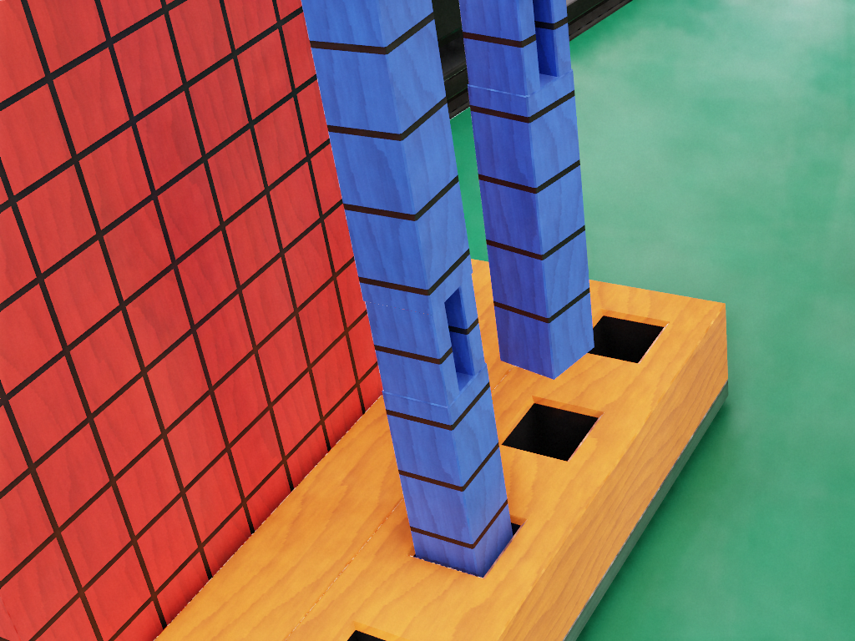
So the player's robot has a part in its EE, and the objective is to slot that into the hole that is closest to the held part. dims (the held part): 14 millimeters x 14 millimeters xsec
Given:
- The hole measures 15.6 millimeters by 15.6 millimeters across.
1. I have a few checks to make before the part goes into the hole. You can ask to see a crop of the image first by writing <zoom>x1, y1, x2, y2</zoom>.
<zoom>390, 160, 820, 590</zoom>
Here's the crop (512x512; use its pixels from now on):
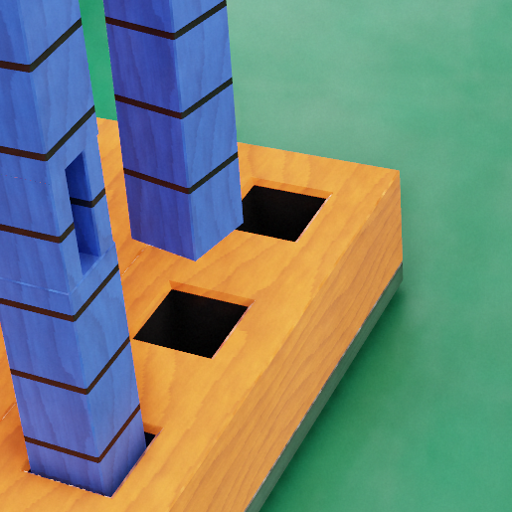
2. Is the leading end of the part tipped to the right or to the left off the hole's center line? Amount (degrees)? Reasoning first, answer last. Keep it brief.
Leading end at (187, 231)
30 mm back along its center line: (172, 77)
If it were straight, that would be at (169, 80)
The difference has a component of 3.6 px to the right
At about 6.18 px/mm, that's 3.6 / 6.18 = 0.6 mm
Its tail end leans asin(0.6 / 30) = 1° that way, so its leading end points to the left
So: 1° left
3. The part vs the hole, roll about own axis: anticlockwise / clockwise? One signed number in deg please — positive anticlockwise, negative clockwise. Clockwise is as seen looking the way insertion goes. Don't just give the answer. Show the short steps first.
Across its leading end, its midline runs from (155, 220) to (220, 242)
Matched to the hole, that would run from (151, 224) to (224, 239)
So it's rolled about 10° clockwise
So: -10
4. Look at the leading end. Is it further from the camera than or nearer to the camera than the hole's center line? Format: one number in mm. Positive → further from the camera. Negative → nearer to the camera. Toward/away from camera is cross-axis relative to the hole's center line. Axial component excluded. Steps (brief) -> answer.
Leading end at (187, 231), hole at (190, 318)
Gap along the axis ≈ 17.7 mm
Pushed straight in, it lands at (197, 312)
Its miss has a component of 5.4 px further from the camera
Scale that way ≈ 3.47 px/mm
Offset = 5.4 / 3.47 = 1.6 mm
So: 1.6
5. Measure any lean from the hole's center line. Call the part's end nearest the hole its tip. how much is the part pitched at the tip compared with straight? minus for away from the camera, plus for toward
+2°
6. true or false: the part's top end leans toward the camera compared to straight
false
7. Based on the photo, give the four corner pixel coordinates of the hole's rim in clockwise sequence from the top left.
(170, 282), (251, 301), (211, 356), (128, 335)
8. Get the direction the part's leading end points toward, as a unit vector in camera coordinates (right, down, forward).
[0.13, 0.85, 0.51]
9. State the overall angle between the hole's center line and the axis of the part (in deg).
2
